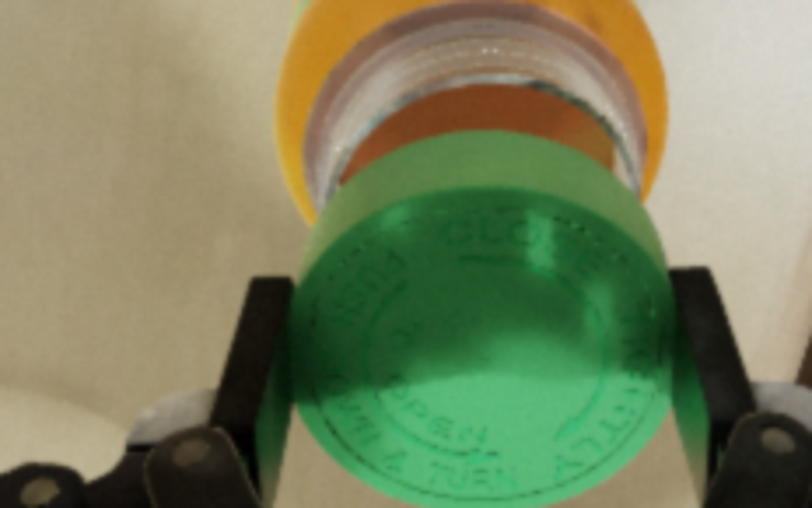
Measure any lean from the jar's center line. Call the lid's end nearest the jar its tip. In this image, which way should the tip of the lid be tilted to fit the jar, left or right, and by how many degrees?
Left, 4.3 degrees
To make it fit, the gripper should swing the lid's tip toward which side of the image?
Left
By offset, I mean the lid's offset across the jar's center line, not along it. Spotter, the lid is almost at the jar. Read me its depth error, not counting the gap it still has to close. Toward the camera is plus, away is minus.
-12 mm
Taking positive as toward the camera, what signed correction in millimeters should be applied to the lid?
+12 mm
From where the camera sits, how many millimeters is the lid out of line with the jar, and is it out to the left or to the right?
2 mm, to the left
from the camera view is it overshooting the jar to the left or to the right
to the left
